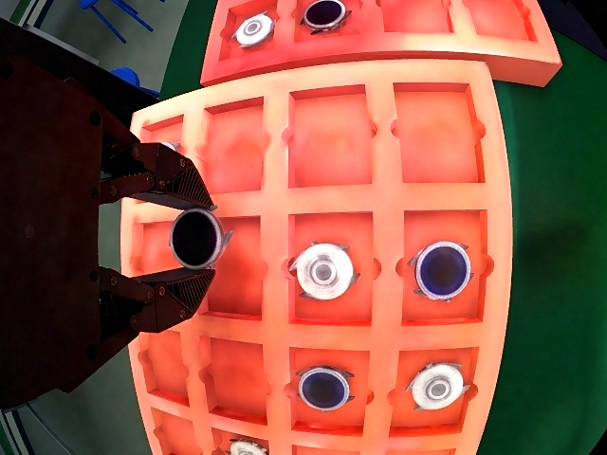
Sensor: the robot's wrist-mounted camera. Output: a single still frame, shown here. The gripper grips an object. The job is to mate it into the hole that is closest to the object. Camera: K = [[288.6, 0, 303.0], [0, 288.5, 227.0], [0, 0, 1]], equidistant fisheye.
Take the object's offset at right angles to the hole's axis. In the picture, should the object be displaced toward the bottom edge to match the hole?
Yes
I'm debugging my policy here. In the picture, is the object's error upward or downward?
Upward
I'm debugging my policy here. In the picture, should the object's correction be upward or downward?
Downward
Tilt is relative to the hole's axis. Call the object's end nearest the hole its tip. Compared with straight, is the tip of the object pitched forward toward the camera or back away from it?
The tip is pitched back away from the camera.
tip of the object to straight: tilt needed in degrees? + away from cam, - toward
-6°
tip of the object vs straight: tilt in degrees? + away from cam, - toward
+6°
